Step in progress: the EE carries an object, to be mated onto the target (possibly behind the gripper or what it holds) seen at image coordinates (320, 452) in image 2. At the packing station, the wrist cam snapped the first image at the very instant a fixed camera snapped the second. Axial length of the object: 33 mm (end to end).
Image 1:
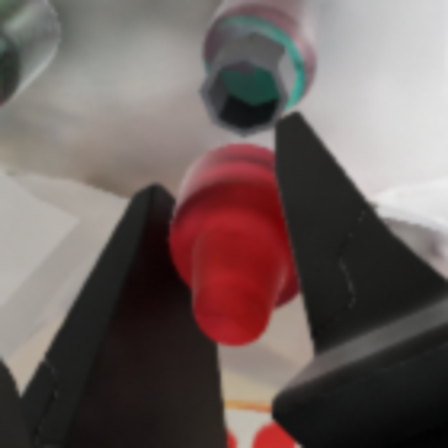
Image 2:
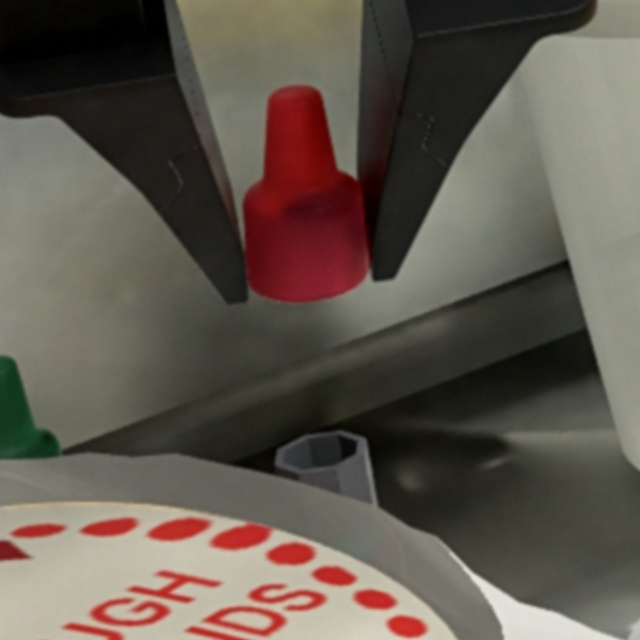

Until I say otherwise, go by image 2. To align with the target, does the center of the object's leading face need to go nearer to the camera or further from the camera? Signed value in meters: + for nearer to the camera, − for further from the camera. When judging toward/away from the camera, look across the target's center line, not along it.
-0.0071
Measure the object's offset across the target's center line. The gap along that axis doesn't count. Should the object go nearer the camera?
No
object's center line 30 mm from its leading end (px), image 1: [224, 306]
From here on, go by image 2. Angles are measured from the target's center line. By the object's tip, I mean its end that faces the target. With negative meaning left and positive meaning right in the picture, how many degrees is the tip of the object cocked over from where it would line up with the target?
-3°
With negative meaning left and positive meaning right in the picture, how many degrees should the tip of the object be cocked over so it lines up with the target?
3°
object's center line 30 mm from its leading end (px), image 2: [289, 112]
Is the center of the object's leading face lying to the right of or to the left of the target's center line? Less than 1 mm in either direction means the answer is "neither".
right
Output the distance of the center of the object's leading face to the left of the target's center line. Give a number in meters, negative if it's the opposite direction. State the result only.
-0.0033
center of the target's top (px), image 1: [244, 95]
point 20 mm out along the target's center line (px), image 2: [301, 348]
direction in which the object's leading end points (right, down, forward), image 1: [0.10, -0.36, 0.93]
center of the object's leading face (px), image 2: [308, 280]
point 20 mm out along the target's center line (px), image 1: [225, 137]
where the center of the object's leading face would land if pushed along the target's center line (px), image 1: [277, 120]
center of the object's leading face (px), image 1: [249, 203]
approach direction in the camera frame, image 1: [0.15, -0.38, 0.91]
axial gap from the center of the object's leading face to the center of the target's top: 0.0347 m
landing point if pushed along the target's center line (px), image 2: [341, 464]
